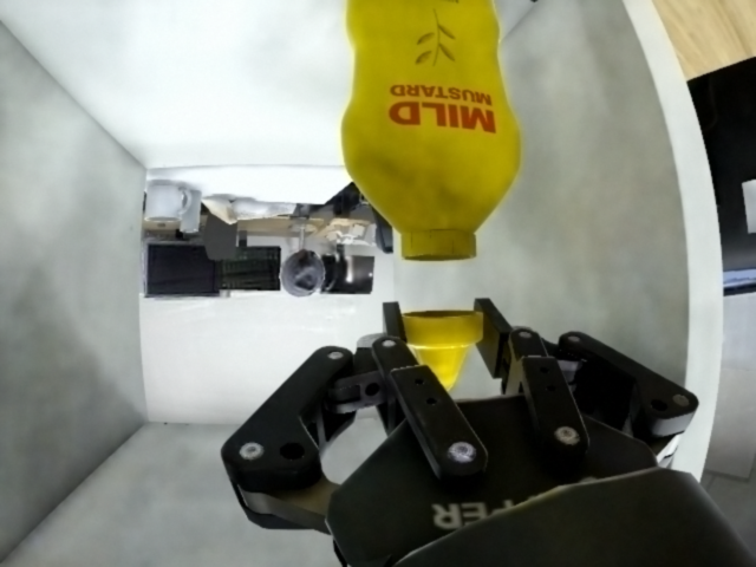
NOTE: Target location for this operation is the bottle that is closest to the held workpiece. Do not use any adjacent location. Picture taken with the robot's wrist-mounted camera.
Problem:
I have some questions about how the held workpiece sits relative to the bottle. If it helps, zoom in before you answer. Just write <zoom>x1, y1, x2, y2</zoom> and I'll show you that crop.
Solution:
<zoom>360, 210, 540, 390</zoom>
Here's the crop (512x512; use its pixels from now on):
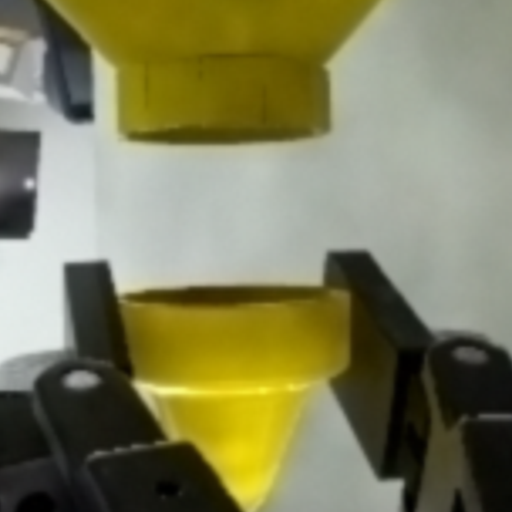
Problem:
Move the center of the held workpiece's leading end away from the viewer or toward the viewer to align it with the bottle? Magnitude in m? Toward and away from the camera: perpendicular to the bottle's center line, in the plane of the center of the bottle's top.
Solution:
Hard to tell from this view: somewhere between 0.0140 m toward and 0.0080 m away. I'd look again from closer, or from another side.
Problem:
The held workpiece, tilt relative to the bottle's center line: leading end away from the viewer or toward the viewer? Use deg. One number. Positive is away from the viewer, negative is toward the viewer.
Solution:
-2
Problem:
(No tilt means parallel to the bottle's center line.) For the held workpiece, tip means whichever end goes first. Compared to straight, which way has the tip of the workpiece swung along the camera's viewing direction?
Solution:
Toward the camera
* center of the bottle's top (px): [222, 136]
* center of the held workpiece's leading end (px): [227, 294]
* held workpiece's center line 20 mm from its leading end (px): [228, 420]
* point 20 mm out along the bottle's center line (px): [226, 269]
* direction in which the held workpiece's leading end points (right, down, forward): [-0.03, -1.00, 0.00]
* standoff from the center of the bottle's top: 0.0240 m
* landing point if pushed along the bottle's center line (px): [223, 139]
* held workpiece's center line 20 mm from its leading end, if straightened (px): [228, 421]
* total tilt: 2°
